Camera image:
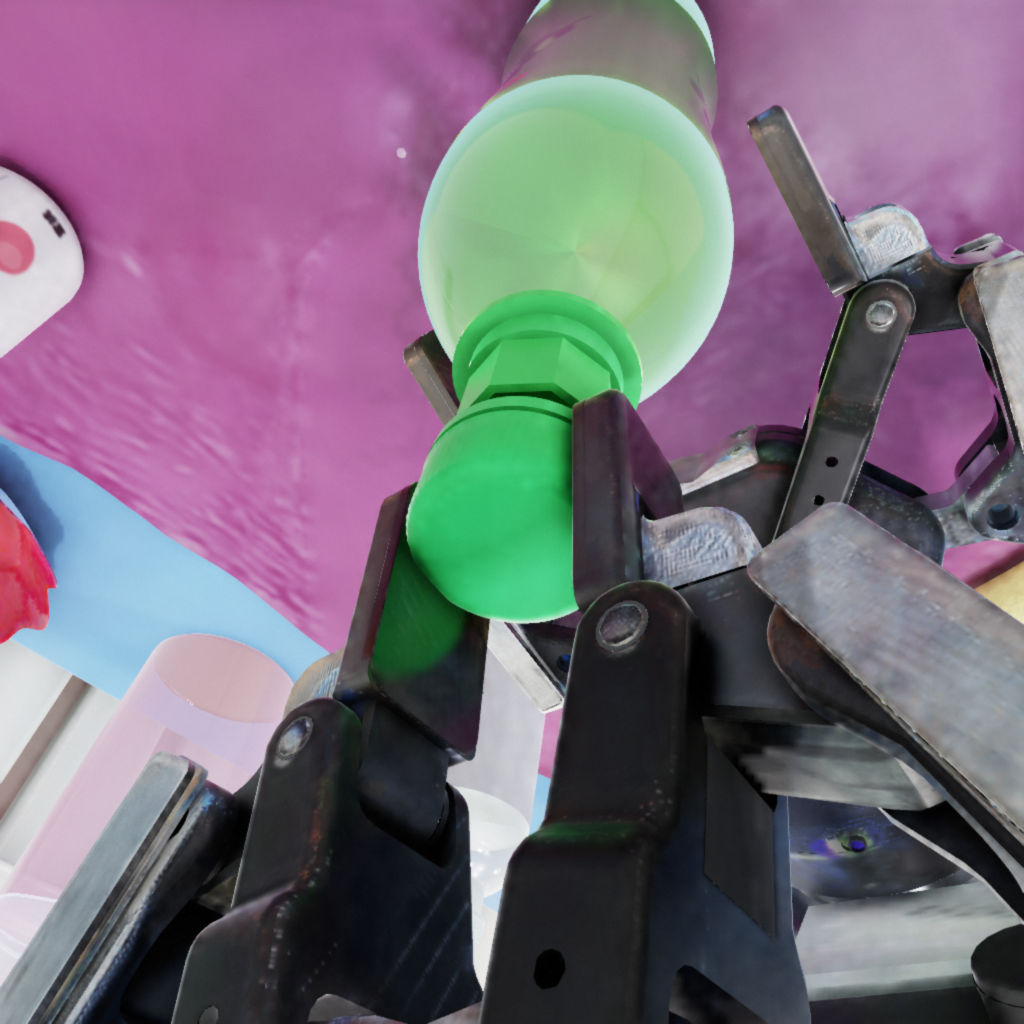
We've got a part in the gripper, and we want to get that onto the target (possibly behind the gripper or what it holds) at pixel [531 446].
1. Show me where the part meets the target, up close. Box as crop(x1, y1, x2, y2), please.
crop(380, 290, 730, 640)
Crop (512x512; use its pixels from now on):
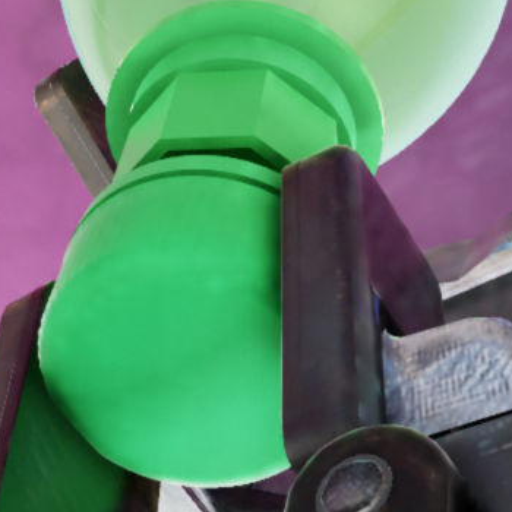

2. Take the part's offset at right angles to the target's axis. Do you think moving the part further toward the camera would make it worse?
No

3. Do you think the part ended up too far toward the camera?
No

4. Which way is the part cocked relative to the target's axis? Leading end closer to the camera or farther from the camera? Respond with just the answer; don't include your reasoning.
farther

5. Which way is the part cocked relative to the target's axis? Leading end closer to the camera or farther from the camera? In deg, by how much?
farther, 5°
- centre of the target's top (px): [221, 229]
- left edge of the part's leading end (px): [71, 249]
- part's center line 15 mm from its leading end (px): [190, 375]
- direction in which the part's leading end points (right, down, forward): [0.15, -0.61, 0.78]
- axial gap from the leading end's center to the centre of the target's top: 0.005 m
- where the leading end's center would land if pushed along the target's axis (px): [218, 248]
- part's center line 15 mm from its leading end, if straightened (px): [189, 385]
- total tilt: 5°
